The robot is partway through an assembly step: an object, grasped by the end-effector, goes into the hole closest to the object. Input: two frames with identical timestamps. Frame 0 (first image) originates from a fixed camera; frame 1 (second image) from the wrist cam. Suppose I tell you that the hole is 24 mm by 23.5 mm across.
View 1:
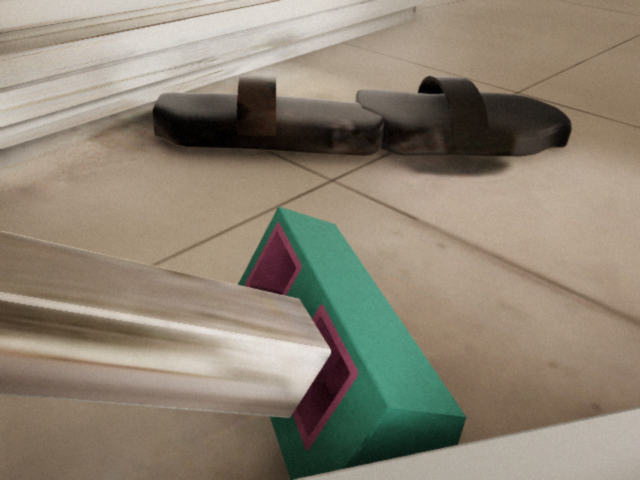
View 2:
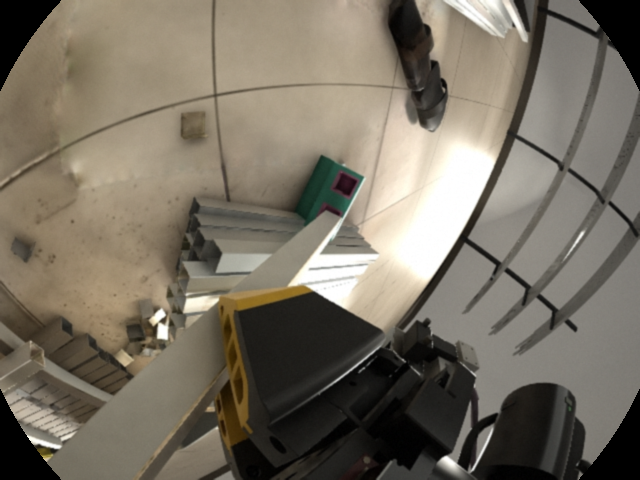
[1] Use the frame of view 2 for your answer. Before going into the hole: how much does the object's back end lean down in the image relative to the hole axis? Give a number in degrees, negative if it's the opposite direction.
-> 4
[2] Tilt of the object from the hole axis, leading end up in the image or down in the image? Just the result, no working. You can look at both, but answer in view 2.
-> up
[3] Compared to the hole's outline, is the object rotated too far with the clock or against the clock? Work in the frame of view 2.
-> against
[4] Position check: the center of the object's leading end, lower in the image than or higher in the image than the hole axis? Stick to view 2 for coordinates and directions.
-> lower
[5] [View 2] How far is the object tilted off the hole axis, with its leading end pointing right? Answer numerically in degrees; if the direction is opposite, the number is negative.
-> -1
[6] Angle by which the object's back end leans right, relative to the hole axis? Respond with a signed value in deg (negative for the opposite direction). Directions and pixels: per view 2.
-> 1
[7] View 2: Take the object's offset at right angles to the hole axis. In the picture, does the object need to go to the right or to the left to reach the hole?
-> It needs to go to the left.
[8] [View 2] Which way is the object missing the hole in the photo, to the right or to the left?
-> It's missing it to the right.
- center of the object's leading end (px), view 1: [293, 356]
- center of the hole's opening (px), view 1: [314, 374]
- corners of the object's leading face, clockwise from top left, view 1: [298, 297], [332, 351], [288, 419], [261, 360]
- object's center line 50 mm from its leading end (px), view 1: [102, 326]
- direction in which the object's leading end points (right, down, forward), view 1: [0.78, 0.24, 0.57]
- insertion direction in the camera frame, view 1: [0.83, 0.24, 0.51]
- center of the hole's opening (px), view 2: [328, 216]
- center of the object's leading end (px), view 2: [330, 221]
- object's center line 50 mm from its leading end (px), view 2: [320, 232]
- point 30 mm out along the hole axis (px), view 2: [322, 220]
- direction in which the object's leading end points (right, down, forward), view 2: [0.25, -0.31, 0.92]
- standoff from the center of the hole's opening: 11 mm
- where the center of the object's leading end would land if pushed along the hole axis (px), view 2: [332, 220]
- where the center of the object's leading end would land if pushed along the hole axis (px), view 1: [327, 362]
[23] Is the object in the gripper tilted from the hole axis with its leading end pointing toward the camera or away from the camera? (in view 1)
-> away
